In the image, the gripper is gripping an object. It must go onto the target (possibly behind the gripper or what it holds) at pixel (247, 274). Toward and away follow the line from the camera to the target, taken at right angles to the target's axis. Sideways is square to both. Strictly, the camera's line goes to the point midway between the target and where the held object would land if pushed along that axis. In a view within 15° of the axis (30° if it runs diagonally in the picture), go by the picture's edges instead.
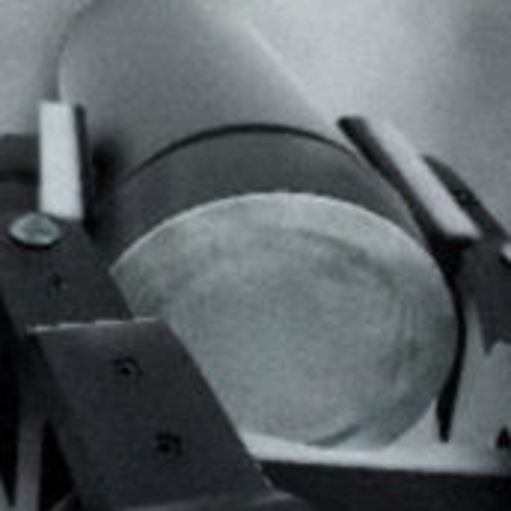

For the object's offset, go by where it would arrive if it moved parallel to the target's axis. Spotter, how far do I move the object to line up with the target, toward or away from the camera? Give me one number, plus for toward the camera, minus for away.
-2.3 mm
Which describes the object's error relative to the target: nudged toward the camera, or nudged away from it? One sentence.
It's nudged toward the camera.
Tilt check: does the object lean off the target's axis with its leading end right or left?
right
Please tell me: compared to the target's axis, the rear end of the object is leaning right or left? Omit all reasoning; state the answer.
left
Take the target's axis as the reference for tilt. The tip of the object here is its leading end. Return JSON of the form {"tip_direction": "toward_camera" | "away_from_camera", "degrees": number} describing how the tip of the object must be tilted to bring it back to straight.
{"tip_direction": "away_from_camera", "degrees": 9}
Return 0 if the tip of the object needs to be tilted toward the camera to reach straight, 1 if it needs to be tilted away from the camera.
1
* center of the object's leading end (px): [247, 277]
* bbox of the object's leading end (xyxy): [79, 133, 421, 405]
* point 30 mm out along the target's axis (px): [307, 417]
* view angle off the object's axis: 39°
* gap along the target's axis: 4.8 mm
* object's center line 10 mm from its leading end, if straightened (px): [265, 319]
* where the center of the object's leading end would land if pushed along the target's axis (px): [240, 259]
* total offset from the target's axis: 2.3 mm
